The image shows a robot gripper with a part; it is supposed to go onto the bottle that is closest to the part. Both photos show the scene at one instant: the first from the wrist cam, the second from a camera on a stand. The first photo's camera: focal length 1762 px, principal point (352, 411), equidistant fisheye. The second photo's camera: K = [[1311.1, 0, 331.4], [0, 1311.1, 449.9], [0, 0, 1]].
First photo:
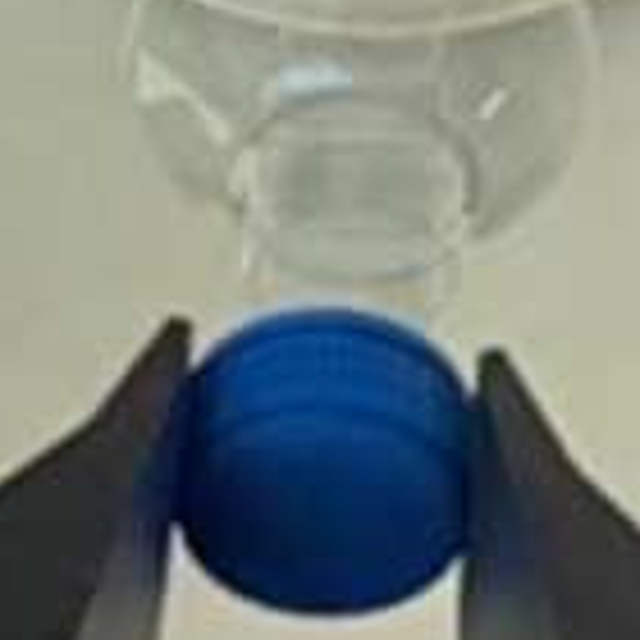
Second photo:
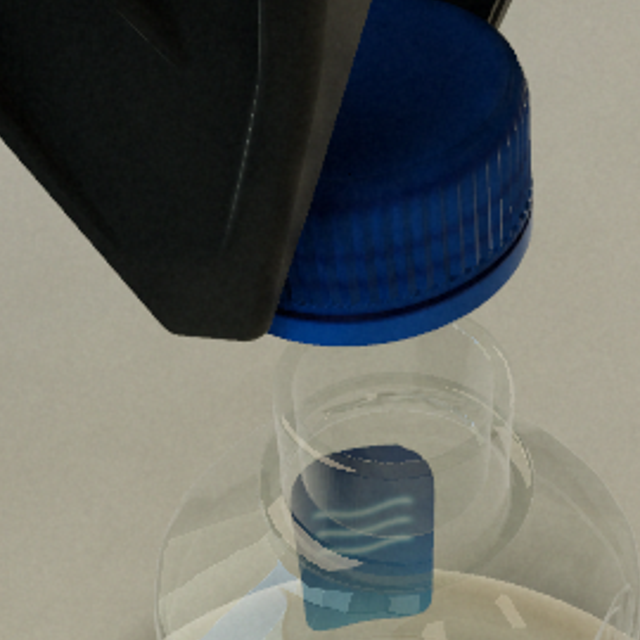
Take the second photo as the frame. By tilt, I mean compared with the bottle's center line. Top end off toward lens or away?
away
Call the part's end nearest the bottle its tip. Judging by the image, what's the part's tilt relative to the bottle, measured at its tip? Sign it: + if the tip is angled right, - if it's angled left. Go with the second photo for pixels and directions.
4°
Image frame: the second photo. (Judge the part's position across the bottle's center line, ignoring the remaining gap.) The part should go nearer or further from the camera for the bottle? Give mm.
Further, 1.2 mm.
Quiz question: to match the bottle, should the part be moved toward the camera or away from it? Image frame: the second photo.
Away from it
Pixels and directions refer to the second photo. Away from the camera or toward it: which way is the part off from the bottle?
toward
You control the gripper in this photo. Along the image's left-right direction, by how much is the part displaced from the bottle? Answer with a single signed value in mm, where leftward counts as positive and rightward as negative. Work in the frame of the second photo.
+2.6 mm
